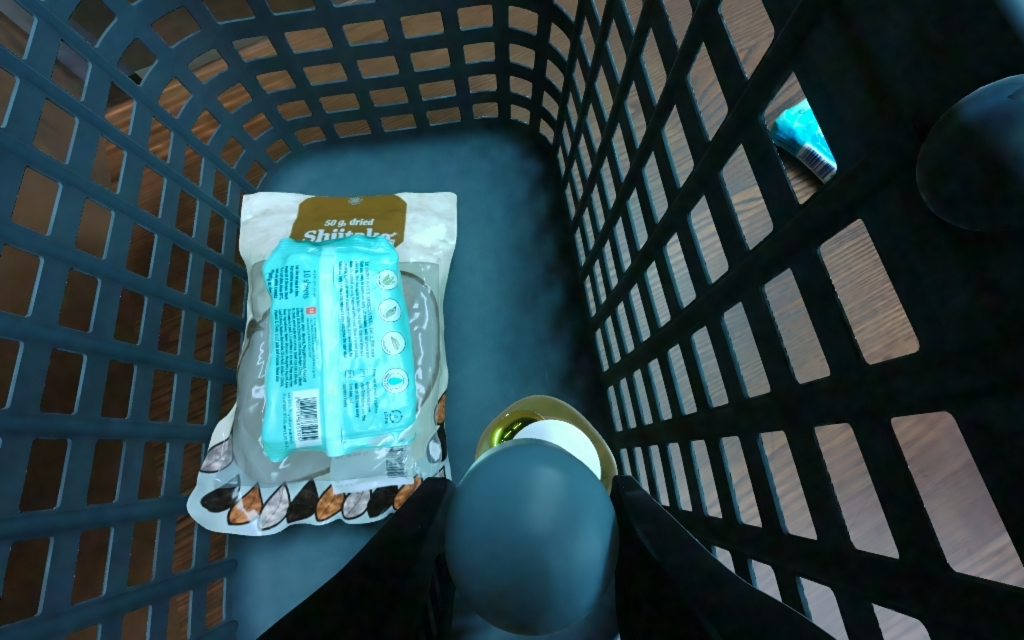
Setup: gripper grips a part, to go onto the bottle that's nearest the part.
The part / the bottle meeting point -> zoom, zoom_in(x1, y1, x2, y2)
zoom_in(350, 310, 680, 640)
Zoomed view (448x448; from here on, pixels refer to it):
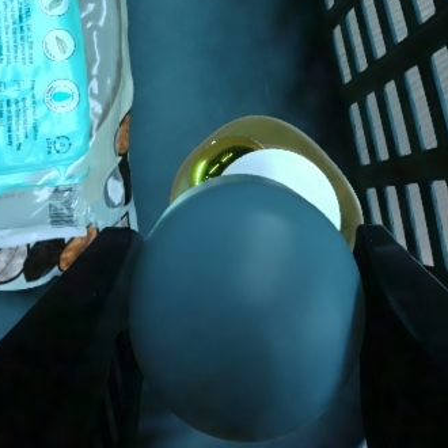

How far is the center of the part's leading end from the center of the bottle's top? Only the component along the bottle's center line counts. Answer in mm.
Hard to tell from nearly end-on: about 14 to 28 mm. A look from the side would settle it.
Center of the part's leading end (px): (241, 276)
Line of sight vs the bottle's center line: 3 deg

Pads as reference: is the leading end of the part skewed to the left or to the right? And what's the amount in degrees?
2 deg left
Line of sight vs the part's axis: 11 deg
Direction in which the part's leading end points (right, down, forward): [0.00, 0.23, 0.97]

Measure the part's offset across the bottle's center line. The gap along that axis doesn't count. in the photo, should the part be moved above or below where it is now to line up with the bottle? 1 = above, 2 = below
1
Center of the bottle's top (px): (273, 216)

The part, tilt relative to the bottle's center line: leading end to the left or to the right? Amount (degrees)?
2 deg left

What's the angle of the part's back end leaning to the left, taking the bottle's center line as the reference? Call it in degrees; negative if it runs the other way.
-2
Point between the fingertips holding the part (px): (242, 257)

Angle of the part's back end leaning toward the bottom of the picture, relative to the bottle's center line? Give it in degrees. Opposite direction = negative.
5

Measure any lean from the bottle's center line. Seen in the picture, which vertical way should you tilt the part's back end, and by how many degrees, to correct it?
Up, 5°
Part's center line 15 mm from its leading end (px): (244, 297)
